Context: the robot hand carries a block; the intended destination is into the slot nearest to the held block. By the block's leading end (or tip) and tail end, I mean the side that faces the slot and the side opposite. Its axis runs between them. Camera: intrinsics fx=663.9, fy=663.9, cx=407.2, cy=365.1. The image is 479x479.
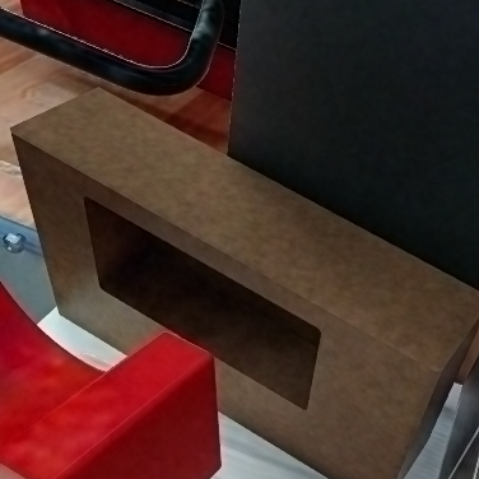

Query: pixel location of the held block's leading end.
[81, 341]
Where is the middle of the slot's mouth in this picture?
[199, 307]
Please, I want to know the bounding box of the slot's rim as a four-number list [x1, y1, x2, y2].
[82, 193, 321, 411]
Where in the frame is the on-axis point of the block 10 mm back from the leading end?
[33, 373]
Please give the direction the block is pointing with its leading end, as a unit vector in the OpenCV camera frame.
[0.46, -0.56, 0.69]
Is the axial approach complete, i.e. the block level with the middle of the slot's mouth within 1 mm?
no
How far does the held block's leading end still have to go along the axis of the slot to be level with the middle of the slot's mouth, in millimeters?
31.2 mm
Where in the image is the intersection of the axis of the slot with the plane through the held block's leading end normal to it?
[93, 396]
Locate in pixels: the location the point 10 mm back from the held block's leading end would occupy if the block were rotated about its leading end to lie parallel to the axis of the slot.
[35, 376]
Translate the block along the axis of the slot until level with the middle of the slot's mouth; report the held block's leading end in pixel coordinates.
[198, 251]
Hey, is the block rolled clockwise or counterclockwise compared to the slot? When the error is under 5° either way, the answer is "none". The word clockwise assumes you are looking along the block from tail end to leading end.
counterclockwise
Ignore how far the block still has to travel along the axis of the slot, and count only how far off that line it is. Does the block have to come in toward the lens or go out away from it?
out
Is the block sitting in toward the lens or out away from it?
in
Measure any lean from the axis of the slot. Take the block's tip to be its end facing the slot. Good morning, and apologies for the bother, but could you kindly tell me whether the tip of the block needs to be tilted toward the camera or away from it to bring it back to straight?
Toward
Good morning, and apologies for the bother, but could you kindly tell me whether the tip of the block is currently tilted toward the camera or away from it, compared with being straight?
Away
